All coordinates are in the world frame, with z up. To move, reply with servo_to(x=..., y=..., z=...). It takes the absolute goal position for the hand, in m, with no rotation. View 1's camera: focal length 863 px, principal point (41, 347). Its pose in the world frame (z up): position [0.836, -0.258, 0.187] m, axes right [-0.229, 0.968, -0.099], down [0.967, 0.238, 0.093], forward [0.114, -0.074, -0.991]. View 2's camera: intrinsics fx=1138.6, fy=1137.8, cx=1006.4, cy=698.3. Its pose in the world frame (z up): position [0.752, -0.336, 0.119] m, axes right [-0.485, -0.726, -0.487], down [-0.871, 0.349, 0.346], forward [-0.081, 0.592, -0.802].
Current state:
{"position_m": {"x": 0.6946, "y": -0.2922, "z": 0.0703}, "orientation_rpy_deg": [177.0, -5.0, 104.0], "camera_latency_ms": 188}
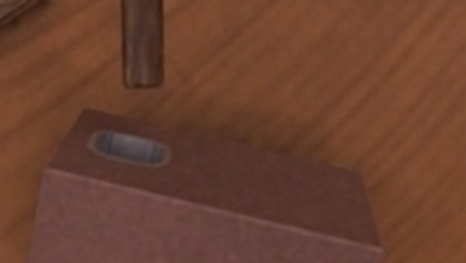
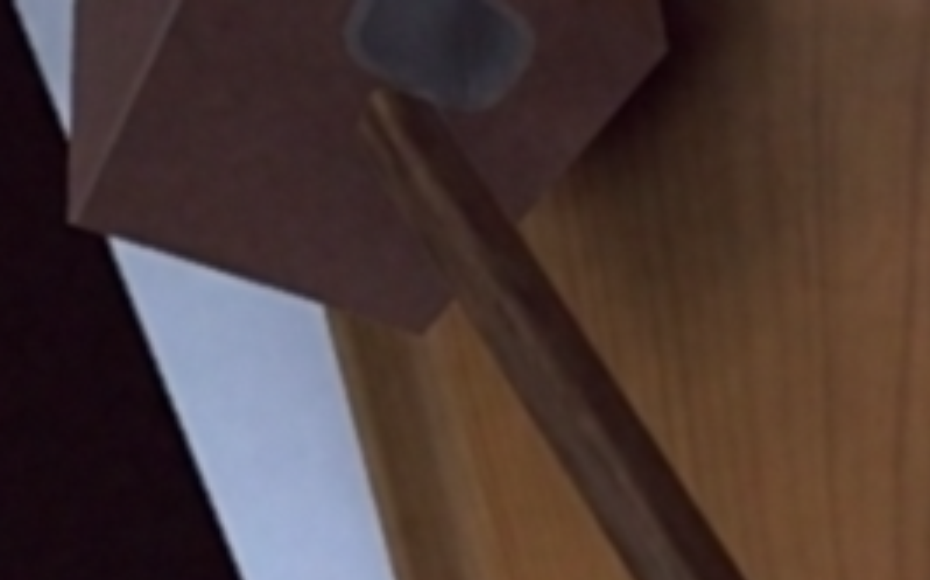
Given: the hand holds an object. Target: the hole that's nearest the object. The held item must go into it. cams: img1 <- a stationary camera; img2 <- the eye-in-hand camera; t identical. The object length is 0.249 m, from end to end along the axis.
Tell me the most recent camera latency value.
188 ms
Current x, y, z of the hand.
{"x": 0.6946, "y": -0.2922, "z": 0.0703}
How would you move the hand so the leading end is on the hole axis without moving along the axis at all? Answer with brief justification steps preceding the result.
Now at {"x": 0.6946, "y": -0.2922, "z": 0.0703}
Move by {"x": -0.0020, "y": -0.0002, "z": -0.0040}
x: 0.6946 - 0.0020 = 0.6926
y: -0.2922 - 0.0002 = -0.2924
z: 0.0703 - 0.0040 = 0.0663
So: servo_to(x=0.6926, y=-0.2924, z=0.0663)
